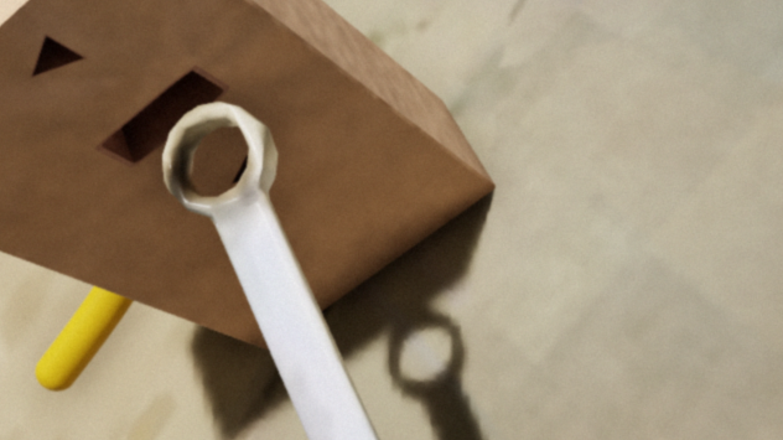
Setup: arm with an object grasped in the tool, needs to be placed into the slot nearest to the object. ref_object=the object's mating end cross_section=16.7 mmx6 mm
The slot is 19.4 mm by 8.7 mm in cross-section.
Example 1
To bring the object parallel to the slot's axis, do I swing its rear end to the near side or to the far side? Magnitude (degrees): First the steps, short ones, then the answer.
If it were straight, the object would be seen about 51° from end-on
It's seen about 67° from end-on
Its rear end leans 67 - 51 = 16° to the far side, so its leading end points to the near side
Final answer: 16° to the near side
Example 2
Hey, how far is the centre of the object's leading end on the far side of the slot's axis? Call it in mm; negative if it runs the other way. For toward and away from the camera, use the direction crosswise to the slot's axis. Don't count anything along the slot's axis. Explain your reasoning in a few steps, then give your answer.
Leading end at (199, 113), slot at (162, 118)
Gap along the axis ≈ 3.6 mm
Pushed straight in, it lands at (191, 96)
Its miss has a component of 9.0 px to the near side
Scale that way ≈ 4.16 px/mm
Offset = 9.0 / 4.16 = 2.2 mm
Final answer: -2.2
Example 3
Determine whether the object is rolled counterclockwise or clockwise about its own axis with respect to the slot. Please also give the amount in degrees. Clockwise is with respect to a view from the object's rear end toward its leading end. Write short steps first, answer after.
Across its leading end, its midline runs from (172, 130) to (226, 97)
Matched to the slot, that would run from (174, 130) to (224, 96)
So it's rolled about 7° clockwise
Final answer: 7° clockwise
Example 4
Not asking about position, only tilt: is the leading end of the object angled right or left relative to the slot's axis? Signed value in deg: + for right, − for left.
-1
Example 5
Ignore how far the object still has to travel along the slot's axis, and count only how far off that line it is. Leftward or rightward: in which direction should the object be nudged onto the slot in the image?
Leftward
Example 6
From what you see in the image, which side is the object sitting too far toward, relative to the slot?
The right
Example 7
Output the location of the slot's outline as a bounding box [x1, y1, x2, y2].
[99, 68, 226, 164]
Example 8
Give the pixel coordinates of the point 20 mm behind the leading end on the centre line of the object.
(251, 230)
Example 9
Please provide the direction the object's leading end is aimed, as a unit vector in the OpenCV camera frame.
[-0.39, -0.84, 0.38]
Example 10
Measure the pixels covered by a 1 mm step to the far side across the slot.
4.1
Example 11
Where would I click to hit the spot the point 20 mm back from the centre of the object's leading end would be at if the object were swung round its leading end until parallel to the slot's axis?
(242, 216)
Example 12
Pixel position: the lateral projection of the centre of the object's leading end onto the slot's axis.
(169, 135)
